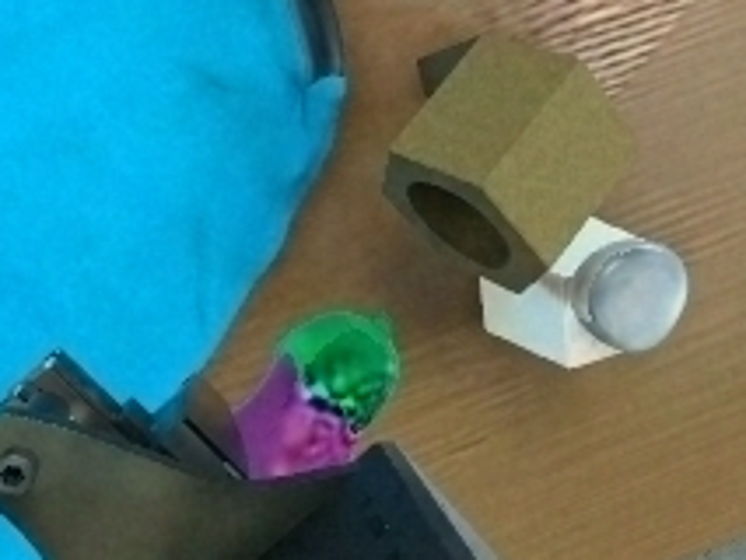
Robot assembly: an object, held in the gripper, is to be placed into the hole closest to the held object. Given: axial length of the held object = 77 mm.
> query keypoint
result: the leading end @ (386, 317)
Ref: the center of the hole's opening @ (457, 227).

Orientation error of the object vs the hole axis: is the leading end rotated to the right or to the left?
right
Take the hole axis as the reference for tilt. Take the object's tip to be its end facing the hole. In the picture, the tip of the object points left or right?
right
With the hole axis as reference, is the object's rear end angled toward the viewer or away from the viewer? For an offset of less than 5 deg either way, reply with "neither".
neither
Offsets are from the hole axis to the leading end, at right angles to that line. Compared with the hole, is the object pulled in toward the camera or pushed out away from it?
Pushed out
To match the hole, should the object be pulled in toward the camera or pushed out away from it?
Pulled in
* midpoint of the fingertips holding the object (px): (233, 481)
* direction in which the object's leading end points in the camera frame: [0.67, -0.73, 0.13]
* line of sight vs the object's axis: 79 deg
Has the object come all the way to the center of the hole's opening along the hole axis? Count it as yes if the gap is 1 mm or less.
no
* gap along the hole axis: 25.6 mm
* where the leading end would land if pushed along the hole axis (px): (452, 233)
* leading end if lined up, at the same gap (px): (389, 314)
